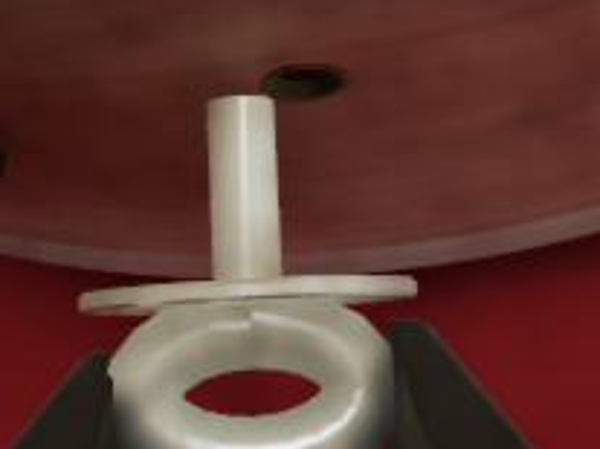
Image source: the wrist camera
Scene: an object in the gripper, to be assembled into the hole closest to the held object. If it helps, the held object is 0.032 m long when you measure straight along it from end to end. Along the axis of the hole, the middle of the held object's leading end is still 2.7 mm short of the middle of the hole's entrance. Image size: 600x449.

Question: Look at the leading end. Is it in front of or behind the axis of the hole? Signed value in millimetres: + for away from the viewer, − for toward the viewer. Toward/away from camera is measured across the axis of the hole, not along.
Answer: -4.0
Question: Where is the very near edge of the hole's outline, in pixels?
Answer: (305,71)
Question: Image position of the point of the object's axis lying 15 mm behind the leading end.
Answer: (247,284)
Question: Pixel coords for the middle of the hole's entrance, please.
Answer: (305,85)
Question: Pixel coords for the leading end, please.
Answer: (239,101)
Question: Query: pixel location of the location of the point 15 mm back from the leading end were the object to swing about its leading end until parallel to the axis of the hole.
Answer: (248,278)
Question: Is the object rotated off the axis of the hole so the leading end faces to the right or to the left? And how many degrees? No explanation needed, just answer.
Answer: right, 1 degree
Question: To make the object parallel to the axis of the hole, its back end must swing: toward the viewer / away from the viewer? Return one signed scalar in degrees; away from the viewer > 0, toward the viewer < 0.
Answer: -12
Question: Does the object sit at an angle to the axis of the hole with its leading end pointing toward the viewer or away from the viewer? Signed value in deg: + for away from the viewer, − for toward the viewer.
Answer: -12
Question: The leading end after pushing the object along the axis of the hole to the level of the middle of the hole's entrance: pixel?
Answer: (238,71)
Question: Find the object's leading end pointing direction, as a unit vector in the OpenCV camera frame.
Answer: [-0.05, -0.96, 0.27]
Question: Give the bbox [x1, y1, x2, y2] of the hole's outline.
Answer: [269, 71, 341, 99]
